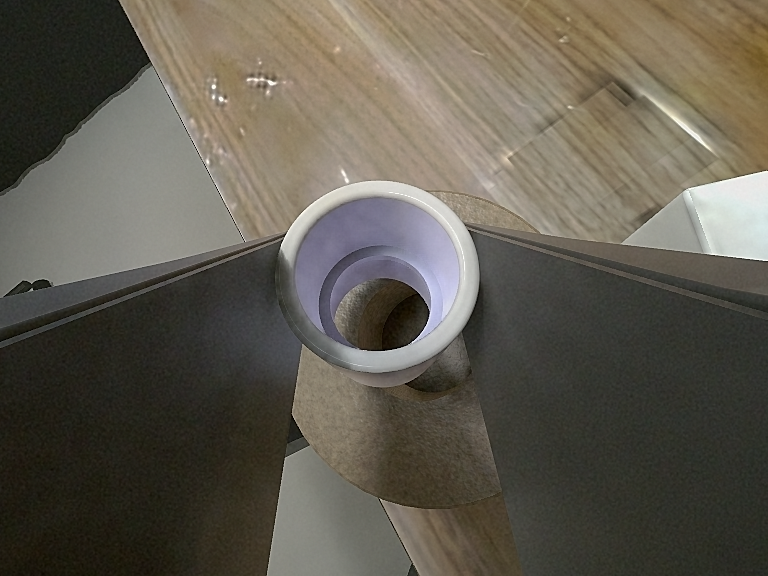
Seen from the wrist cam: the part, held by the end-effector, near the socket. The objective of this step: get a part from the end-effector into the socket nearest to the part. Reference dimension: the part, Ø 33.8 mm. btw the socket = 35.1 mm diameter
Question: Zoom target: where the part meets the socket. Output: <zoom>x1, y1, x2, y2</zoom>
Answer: <zoom>200, 160, 520, 480</zoom>
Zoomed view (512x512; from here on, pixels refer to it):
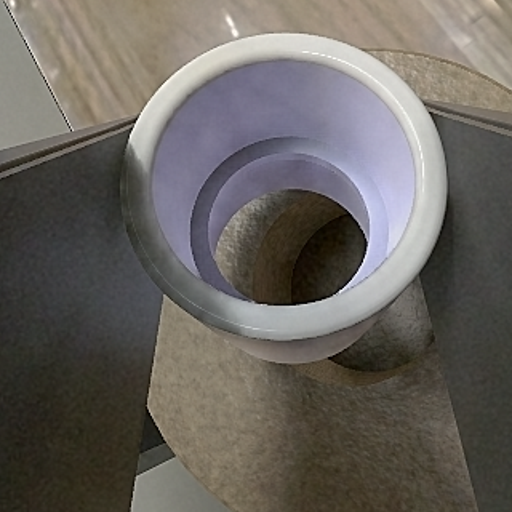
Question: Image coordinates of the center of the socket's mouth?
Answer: [346, 282]
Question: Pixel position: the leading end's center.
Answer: [292, 264]
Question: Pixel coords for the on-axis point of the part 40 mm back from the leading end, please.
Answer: [284, 183]
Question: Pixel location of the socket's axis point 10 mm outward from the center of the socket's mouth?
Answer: [334, 279]
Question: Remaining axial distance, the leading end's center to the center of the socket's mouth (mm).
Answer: Can't tell exactly when looking along the axis: roughly 0 to 7 mm. A look from the side would help.
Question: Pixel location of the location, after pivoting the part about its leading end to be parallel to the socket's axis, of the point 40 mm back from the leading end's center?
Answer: [193, 232]
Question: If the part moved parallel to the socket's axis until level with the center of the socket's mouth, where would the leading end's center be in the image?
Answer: [299, 266]
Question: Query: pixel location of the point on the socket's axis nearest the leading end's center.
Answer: [341, 281]
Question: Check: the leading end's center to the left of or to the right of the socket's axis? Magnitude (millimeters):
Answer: left, 9 mm
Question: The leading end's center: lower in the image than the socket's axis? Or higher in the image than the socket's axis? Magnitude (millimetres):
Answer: higher, 3 mm
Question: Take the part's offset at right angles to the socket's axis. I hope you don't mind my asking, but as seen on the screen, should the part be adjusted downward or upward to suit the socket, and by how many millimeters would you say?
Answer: Downward, 3 mm
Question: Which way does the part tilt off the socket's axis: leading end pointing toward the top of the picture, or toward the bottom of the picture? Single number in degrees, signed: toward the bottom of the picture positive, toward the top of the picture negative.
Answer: +7
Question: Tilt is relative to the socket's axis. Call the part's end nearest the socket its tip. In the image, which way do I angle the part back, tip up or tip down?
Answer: Tip up
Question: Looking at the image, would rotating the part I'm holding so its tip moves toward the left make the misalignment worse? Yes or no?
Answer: Yes
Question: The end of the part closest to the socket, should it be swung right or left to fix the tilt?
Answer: It should be swung right.
